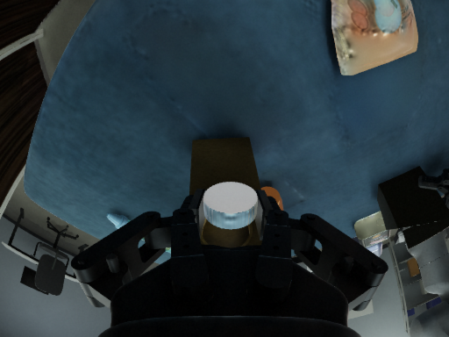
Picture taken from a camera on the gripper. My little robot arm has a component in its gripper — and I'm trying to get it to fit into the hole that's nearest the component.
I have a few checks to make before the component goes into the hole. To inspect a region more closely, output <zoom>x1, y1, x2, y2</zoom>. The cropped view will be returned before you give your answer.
<zoom>140, 160, 260, 280</zoom>
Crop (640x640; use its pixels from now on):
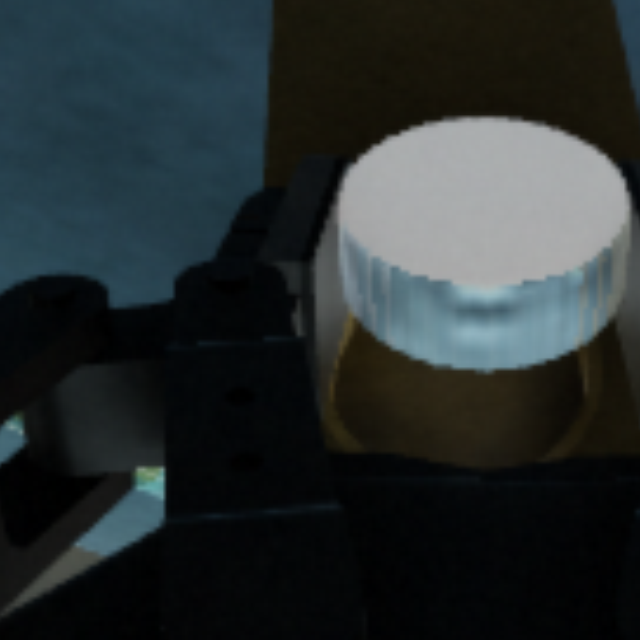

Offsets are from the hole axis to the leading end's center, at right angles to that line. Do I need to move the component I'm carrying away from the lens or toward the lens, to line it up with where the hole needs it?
I need to move it toward the lens.

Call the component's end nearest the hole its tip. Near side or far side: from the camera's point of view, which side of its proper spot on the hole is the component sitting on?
Far side

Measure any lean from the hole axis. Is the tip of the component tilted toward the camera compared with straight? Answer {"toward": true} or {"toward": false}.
{"toward": true}

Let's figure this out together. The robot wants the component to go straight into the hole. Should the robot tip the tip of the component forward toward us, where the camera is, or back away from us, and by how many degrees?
Back away from us, 21 degrees.

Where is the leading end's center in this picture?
(483, 273)

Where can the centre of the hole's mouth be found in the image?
(458, 364)

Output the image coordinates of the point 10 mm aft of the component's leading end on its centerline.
(484, 215)

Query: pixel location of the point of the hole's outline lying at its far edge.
(459, 253)

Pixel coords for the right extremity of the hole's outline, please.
(588, 363)

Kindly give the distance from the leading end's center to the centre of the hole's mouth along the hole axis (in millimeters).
21 mm

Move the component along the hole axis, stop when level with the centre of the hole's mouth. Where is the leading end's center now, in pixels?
(481, 339)

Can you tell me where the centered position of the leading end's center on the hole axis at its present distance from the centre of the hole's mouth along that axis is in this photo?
(457, 299)

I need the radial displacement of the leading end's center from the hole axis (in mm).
6 mm
